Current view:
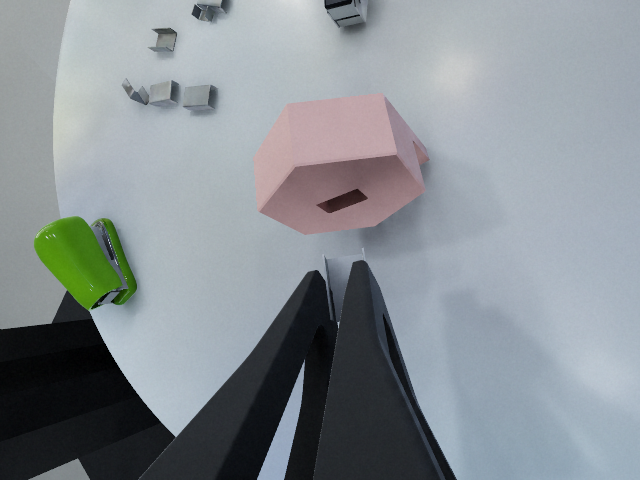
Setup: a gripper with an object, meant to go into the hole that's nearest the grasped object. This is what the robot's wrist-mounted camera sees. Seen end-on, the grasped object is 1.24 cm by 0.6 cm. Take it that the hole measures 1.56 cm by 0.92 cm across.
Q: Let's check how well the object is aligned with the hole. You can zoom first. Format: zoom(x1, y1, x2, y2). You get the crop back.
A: zoom(260, 150, 410, 300)
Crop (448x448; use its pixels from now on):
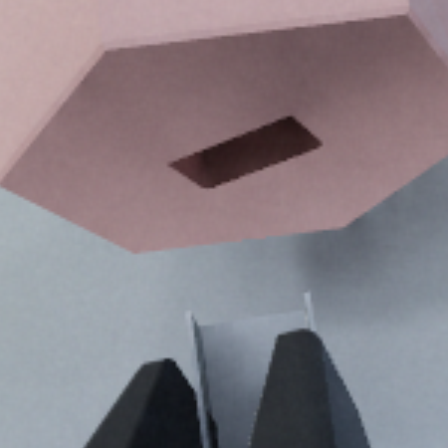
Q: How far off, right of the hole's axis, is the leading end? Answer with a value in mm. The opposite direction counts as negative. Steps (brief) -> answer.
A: Leading end at (249, 310), hole at (246, 154)
Gap along the axis ≈ 20.2 mm
Pushed straight in, it lands at (221, 136)
Its miss has a component of 21.5 px left
Scale that way ≈ 9.11 px/mm
Offset = 21.5 / 9.11 = 2.4 mm
So: -2.4
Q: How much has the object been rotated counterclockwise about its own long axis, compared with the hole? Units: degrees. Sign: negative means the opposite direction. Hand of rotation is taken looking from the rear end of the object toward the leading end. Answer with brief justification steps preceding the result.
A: Across its leading end, its midline runs from (189, 320) to (310, 301)
Matched to the hole, that would run from (197, 326) to (305, 294)
So it's rolled about 22° clockwise
So: -22
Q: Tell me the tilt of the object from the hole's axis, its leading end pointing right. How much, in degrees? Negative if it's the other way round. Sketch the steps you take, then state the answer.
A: Leading end at (249, 310)
10 mm back along its center line: (264, 406)
If it were straight, that would be at (265, 406)
The difference has a component of 1.4 px left
At about 10.21 px/mm, that's 1.4 / 10.21 = 0.1 mm
Its rear end leans asin(0.1 / 10) = 1° that way, so its leading end points right
So: 1
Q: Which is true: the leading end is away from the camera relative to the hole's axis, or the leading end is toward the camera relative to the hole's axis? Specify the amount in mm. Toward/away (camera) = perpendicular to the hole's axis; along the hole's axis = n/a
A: Toward, 5.2 mm
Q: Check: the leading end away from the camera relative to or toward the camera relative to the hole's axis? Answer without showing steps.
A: Toward
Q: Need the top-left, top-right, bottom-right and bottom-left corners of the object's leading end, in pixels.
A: (185, 311), (309, 291), (311, 310), (193, 328)
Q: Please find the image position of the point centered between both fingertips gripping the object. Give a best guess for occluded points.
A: (248, 383)
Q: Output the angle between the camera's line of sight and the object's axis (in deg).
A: 72 deg
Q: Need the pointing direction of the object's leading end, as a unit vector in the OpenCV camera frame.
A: [-0.12, -0.93, 0.35]
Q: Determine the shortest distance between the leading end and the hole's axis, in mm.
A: 5.7 mm
